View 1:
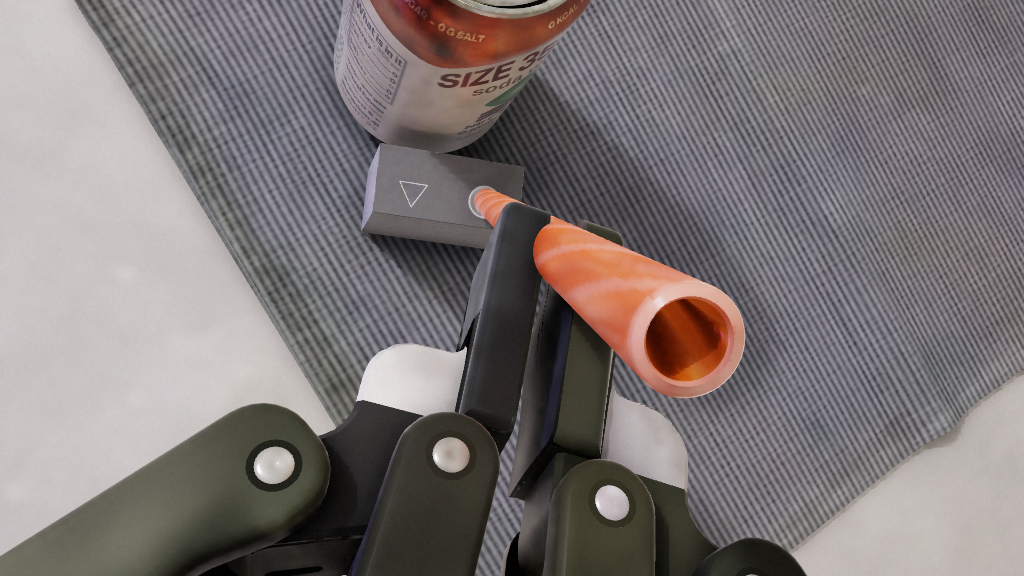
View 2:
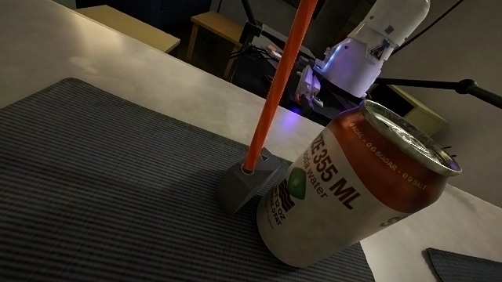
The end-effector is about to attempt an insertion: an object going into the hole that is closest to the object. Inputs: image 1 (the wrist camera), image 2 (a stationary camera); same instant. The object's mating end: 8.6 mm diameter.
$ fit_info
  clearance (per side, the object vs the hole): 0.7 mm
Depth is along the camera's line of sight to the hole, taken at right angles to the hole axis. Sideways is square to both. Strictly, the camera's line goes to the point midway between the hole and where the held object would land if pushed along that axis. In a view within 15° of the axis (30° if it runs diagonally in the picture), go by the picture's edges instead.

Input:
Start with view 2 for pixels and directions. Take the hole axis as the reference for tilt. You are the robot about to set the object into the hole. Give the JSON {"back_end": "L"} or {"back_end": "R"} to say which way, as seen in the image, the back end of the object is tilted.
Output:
{"back_end": "L"}
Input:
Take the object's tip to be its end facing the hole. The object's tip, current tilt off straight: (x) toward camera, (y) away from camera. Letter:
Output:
x
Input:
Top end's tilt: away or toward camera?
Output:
away
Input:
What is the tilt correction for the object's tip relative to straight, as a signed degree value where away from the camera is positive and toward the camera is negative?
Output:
+12°
